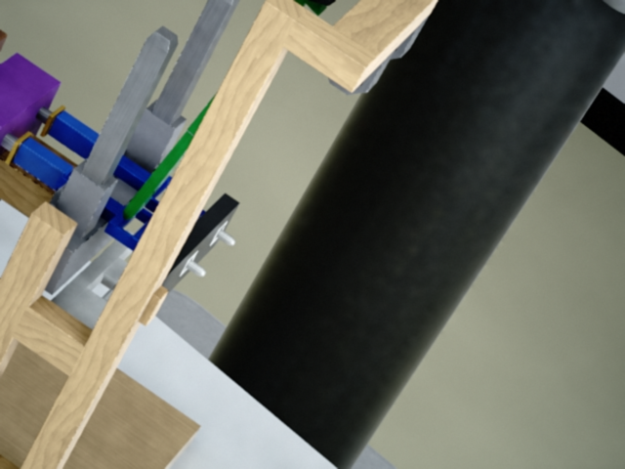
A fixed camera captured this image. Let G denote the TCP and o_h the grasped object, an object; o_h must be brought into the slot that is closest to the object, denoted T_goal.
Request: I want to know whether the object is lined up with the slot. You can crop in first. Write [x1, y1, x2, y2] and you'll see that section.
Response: [70, 130, 190, 250]
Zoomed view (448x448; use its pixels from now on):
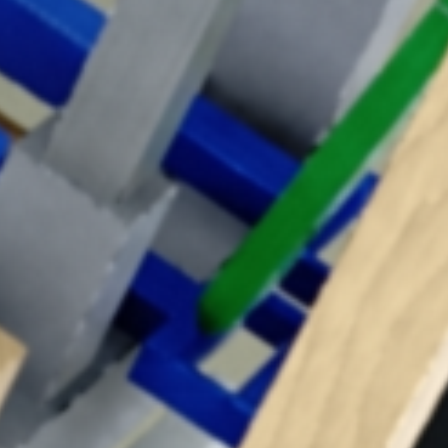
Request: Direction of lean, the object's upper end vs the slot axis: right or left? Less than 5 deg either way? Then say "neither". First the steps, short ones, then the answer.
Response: Leading end at x=218, y=314
30 mm back along its center line: x=355, y=144
If it were straight, that would be at x=320, y=117
The difference has a component of 43.1 px right
At about 9.17 px/mm, that's 43.1 / 9.17 = 4.7 mm
Its upper end leans asin(4.7 / 30) = 9° that way, so its leading end points left
=> Right
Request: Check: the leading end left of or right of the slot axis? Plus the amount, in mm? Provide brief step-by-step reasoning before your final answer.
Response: Leading end at x=218, y=314, slot at x=246, y=340
Gap along the axis ≈ 1.5 mm
Pushed straight in, it lands at x=213, y=324
Its miss has a component of 36.3 px left
Scale that way ≈ 8.99 px/mm
Offset = 36.3 / 8.99 = 4.0 mm
=> Left, 4.0 mm
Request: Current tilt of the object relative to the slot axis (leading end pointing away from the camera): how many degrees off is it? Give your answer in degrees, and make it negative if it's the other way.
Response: 2
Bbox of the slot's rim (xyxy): [185, 289, 307, 391]
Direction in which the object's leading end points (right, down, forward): [-0.55, 0.62, 0.57]
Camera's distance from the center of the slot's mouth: 90.1 cm
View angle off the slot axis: 54 deg
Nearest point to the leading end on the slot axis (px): x=251, y=330
